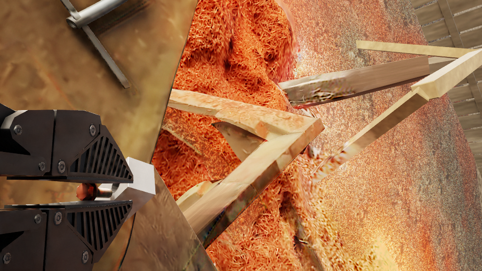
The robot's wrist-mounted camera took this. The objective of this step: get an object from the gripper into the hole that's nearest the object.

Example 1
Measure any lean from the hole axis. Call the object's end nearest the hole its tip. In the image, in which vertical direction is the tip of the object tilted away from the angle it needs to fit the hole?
Up

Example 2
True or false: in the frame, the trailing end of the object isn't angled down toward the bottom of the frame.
False

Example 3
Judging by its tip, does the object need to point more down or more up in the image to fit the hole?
down

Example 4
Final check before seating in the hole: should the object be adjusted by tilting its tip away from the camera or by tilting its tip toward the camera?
It should be adjusted by tilting its tip 28° toward the camera.

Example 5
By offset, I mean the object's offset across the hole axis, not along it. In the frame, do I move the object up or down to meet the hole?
up

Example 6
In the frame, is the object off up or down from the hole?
down

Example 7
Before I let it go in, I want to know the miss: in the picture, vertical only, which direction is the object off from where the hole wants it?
Down
